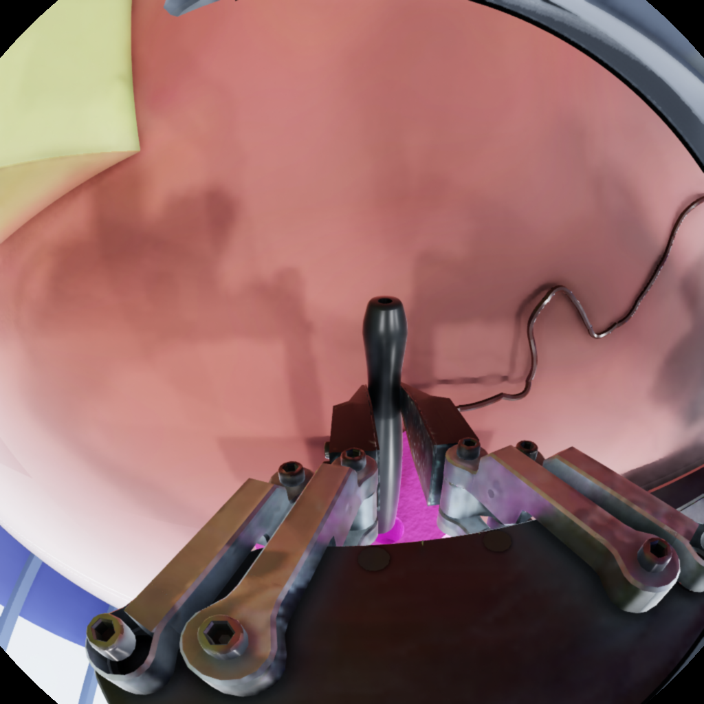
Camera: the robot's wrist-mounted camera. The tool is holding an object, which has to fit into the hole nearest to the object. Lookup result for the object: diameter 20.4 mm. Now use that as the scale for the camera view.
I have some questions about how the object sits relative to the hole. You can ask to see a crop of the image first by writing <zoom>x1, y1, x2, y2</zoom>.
<zoom>320, 430, 450, 560</zoom>
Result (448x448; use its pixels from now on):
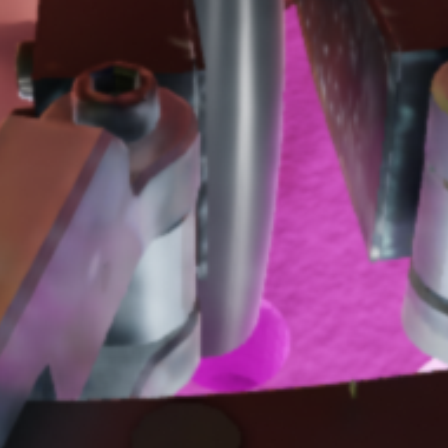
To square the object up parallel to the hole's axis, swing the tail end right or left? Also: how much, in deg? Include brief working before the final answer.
Leading end at (204, 313)
50 mm back along its center line: (210, 158)
If it were straight, that would be at (207, 158)
The difference has a component of 2.9 px right
At about 6.77 px/mm, that's 2.9 / 6.77 = 0.4 mm
Its tail end leans asin(0.4 / 50) = 0° that way
Answer: 0°
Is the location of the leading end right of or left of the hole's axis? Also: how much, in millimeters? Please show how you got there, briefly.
Leading end at (204, 313), hole at (230, 340)
Gap along the axis ≈ 3.5 mm
Pushed straight in, it lands at (204, 321)
Its miss has a component of 27.2 px left
Scale that way ≈ 5.46 px/mm
Offset = 27.2 / 5.46 = 5.0 mm
Answer: left, 5.0 mm
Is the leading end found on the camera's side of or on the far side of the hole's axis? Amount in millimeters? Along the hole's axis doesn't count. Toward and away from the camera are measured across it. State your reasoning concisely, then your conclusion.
Leading end at (204, 313), hole at (230, 340)
Gap along the axis ≈ 3.5 mm
Pushed straight in, it lands at (204, 321)
Its miss has a component of 17.8 px away from the camera
Scale that way ≈ 4.64 px/mm
Offset = 17.8 / 4.64 = 3.8 mm
Answer: far side, 3.8 mm
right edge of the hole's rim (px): (290, 340)
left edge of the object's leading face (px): (150, 311)
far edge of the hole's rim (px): (232, 290)
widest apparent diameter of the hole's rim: 120 px
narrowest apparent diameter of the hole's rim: 102 px
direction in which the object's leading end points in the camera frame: [0.05, 0.85, 0.52]
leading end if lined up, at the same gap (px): (231, 332)
